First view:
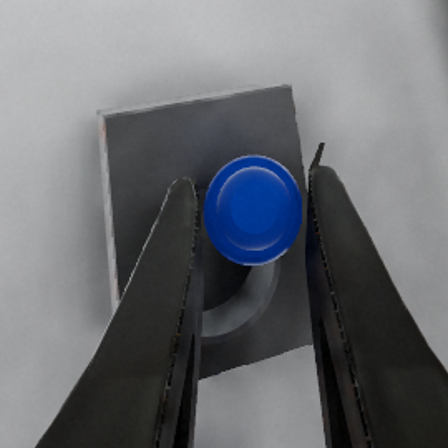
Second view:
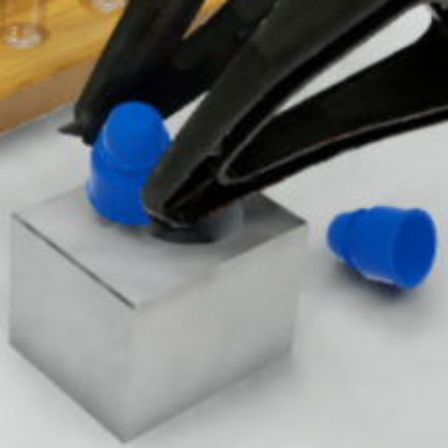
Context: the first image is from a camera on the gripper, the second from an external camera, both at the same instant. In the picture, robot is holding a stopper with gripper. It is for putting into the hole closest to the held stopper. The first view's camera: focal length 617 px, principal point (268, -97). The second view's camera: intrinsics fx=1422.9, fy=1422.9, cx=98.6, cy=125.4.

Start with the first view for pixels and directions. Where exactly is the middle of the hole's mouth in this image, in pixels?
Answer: (214, 263)
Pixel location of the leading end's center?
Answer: (252, 209)
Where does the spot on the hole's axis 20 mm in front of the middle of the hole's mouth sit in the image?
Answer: (244, 300)
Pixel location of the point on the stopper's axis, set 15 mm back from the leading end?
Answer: (254, 207)
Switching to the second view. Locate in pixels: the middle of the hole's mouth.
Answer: (185, 211)
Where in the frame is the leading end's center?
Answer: (131, 189)
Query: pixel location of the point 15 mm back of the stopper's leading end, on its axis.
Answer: (134, 135)
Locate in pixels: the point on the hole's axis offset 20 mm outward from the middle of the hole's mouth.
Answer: (194, 117)
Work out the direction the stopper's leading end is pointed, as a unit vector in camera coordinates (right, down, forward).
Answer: [-0.01, 0.66, 0.75]
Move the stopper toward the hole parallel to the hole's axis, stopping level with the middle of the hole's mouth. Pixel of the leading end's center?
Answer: (130, 208)
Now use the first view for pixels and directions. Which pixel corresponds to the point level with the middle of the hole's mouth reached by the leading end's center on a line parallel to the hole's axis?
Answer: (246, 205)
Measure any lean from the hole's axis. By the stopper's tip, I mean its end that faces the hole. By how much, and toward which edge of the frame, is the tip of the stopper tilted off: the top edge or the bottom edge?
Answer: 10.4° toward the bottom edge
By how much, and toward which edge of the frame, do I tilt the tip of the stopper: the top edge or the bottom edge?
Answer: 10.4° toward the top edge
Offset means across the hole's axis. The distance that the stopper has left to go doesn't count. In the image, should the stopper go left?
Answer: Yes
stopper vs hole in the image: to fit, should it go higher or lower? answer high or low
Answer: low
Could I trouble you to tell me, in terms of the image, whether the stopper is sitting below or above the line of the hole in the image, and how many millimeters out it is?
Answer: Above, 8.6 mm
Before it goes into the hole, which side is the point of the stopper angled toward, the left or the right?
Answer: It's angled toward the right.
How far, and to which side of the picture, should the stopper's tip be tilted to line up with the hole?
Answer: 14.4° to the left
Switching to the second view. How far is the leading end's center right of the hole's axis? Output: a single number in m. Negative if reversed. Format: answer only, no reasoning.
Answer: -0.0102
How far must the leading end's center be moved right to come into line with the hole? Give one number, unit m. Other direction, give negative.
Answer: +0.0102
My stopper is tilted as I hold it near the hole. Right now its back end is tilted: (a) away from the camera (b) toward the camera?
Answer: b
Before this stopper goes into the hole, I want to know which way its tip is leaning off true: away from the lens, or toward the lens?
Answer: Away from the lens
